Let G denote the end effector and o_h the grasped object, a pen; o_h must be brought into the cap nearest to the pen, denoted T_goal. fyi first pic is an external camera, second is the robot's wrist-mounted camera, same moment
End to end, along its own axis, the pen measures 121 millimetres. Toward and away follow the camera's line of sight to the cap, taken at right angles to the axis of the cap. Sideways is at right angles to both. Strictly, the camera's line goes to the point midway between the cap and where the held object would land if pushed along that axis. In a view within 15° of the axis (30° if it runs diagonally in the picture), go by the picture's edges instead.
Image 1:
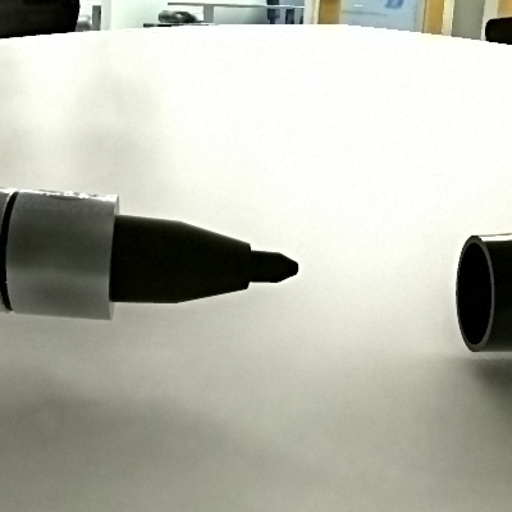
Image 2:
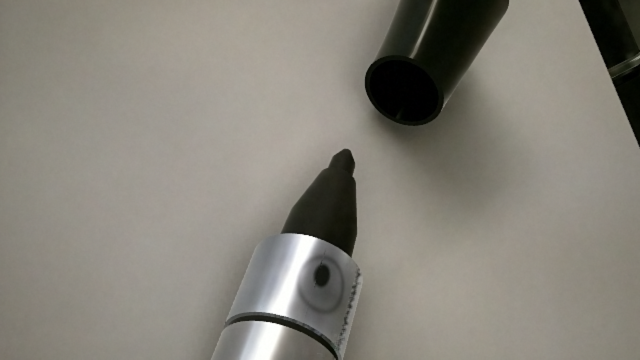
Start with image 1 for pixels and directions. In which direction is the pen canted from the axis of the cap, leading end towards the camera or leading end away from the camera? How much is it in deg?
away, 11°
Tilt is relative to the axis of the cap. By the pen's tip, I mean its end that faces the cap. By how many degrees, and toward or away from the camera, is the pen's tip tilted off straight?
11 degrees, away from the camera.
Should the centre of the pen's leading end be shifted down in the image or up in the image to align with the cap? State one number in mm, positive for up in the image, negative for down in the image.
-3.3
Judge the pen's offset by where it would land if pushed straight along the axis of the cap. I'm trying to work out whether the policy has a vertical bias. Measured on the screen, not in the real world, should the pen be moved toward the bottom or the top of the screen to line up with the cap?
Bottom
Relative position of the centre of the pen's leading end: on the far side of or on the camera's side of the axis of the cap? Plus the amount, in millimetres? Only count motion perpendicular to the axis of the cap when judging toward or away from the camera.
far side, 2.4 mm
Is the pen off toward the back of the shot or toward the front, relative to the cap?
Toward the back
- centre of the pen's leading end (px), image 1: (299,268)
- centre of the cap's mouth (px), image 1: (473,293)
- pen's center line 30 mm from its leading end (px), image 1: (66,254)
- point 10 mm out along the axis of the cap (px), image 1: (400,294)
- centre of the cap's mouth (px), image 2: (403,91)
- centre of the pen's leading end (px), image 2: (347,150)
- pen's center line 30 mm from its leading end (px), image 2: (294,307)
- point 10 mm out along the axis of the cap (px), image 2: (383,123)
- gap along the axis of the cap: 22.9 mm
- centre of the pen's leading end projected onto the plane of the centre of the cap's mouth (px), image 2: (398,72)
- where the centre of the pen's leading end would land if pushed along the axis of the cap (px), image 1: (467,269)
